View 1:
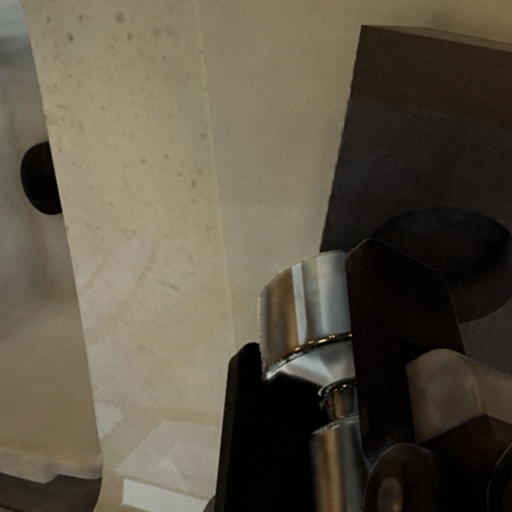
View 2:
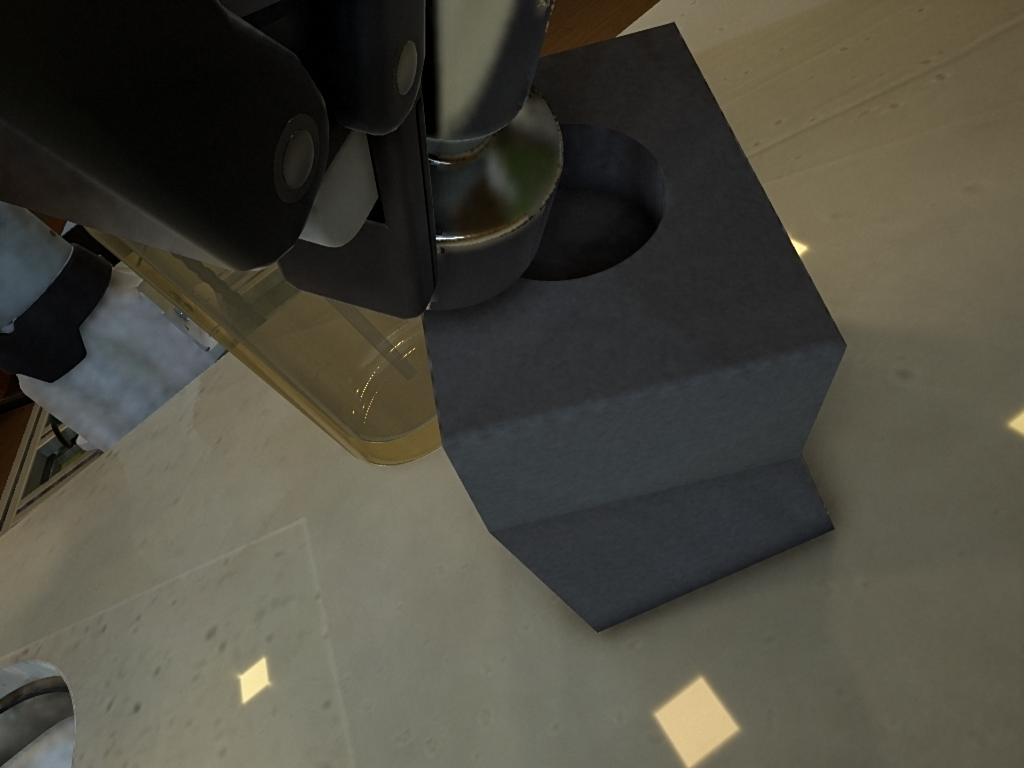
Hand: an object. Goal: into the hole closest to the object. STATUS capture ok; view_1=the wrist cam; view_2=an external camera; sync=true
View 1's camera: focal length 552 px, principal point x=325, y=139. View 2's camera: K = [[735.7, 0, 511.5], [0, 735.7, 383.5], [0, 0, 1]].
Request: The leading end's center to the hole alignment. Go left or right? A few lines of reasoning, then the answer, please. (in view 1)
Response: Leading end at x=339, y=293, hole at x=439, y=270
Gap along the axis ≈ 8.0 mm
Pushed straight in, it lands at x=342, y=267
Its miss has a component of 97.6 px left
Scale that way ≈ 4.38 px/mm
Offset = 97.6 / 4.38 = 22.3 mm
Answer: right
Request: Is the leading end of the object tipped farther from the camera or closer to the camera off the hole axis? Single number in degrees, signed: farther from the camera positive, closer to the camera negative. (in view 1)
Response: -13
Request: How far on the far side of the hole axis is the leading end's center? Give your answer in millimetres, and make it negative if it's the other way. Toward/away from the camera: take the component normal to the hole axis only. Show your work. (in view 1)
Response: View 1: leading end at x=339, y=293, hole at x=439, y=270
View 2: leading end at x=432, y=215, hole at x=560, y=196
Let g be the gap along the axis, d the offset away from view 1's camera, and s the offset to the right in view 1
s ≈ -22.3 mm
In view 1 it looks 4.2 mm out along the axis: 0.71 g + 0.7 d + 0.08 s = 4.2
In view 2 it looks 0.3 mm out along the axis: 0.7 g - 0.67 d + 0.22 s = 0.3
Solving: g = 7.9 mm, d = 0.5 mm
Answer: 0.5
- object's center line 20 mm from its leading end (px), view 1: x=354, y=385
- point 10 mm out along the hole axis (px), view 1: x=442, y=304
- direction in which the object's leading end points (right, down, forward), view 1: [-0.13, -0.69, 0.71]
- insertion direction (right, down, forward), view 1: [0.11, -0.53, 0.84]
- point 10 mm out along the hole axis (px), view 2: x=554, y=152
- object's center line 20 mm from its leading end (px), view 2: x=439, y=128
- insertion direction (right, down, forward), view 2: [0.15, 0.50, 0.85]
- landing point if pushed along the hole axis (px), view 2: x=443, y=248
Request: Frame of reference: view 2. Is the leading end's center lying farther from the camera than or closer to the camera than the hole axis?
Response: closer
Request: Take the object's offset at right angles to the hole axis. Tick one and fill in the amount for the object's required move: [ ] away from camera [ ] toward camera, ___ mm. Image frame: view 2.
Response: Away from camera, 5.1 mm
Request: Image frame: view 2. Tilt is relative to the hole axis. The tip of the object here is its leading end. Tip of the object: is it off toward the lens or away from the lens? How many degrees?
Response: Away from the lens, 10°
